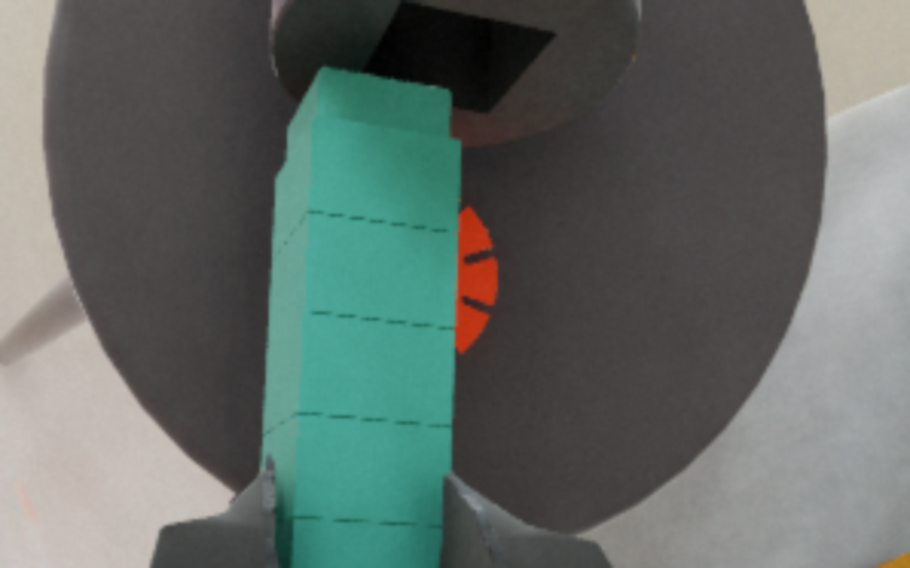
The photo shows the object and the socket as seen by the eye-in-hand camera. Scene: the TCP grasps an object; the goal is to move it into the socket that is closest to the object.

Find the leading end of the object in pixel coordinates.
[365, 109]
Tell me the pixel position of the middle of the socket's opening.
[449, 62]
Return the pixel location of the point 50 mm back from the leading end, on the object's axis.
[350, 457]
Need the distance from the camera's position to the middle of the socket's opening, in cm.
14.5 cm
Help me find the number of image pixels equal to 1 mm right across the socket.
7.3
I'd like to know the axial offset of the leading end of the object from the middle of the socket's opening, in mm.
4.9 mm
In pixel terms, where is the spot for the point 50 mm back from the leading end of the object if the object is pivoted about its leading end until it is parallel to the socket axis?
[347, 455]
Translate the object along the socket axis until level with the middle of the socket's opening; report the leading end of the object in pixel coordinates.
[367, 77]
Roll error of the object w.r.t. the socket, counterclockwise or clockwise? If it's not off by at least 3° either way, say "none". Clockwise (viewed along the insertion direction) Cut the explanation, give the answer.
none
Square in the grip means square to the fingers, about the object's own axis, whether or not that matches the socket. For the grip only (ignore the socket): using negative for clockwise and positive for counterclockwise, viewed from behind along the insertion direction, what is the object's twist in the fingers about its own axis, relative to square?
-13°
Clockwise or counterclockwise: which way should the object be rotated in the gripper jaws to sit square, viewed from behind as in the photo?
Counterclockwise
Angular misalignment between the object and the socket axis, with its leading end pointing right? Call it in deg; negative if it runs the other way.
0
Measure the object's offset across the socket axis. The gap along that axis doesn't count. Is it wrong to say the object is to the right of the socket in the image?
Yes
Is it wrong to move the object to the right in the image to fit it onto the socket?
No
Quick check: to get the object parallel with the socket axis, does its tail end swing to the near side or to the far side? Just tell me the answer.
Near side
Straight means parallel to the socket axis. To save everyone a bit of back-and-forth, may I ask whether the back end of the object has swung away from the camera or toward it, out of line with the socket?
Away
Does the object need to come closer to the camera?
Yes.
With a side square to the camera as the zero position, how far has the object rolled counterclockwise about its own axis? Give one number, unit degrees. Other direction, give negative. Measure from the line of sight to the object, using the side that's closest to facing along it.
-18
